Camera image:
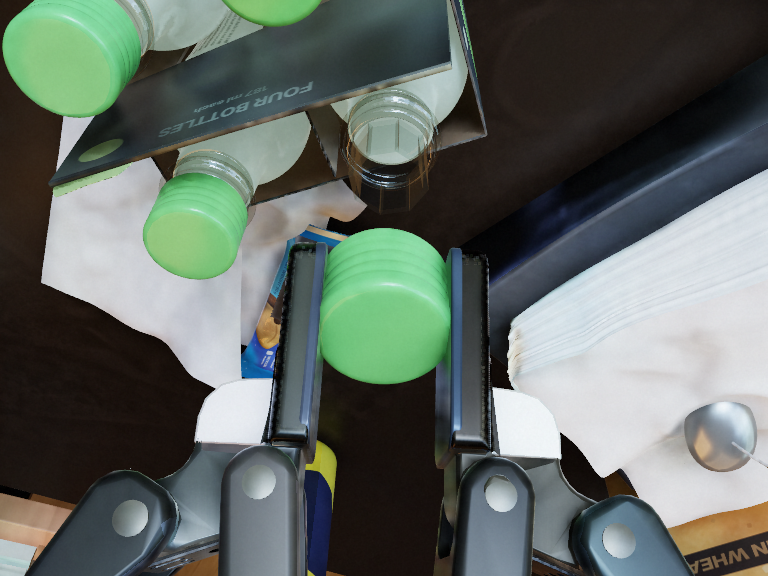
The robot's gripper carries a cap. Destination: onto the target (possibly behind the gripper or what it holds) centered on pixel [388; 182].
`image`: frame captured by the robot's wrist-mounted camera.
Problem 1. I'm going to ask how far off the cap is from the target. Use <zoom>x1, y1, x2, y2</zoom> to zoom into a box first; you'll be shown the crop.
<zoom>240, 50, 590, 400</zoom>
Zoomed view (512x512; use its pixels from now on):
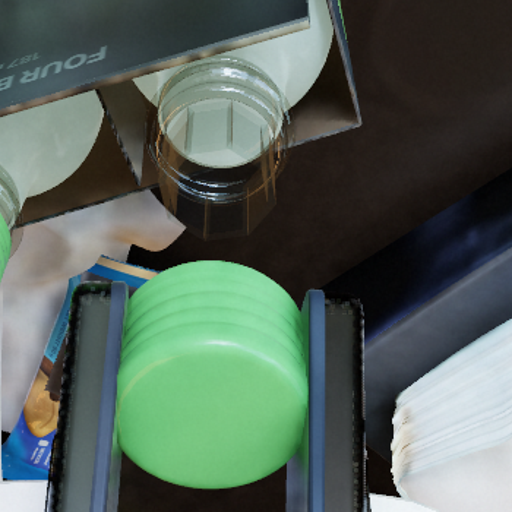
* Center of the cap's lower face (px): (211, 335)
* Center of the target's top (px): (217, 193)
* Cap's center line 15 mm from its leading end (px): (209, 408)
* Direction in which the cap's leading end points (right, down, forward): [0.01, -0.62, 0.78]
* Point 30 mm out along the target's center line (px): (212, 304)
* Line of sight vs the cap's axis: 38 degrees
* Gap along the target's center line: 42.2 mm
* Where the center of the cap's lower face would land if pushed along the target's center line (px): (218, 170)
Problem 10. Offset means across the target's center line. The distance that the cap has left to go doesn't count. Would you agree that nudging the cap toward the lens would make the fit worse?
Yes
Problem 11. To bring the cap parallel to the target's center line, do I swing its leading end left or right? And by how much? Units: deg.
Right, 1 degree
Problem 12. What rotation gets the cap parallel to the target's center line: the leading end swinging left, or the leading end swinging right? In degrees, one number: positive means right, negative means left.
1
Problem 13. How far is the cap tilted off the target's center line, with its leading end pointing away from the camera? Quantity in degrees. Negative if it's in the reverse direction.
3
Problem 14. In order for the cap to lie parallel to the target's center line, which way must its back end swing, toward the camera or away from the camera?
Away
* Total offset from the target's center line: 4.5 mm
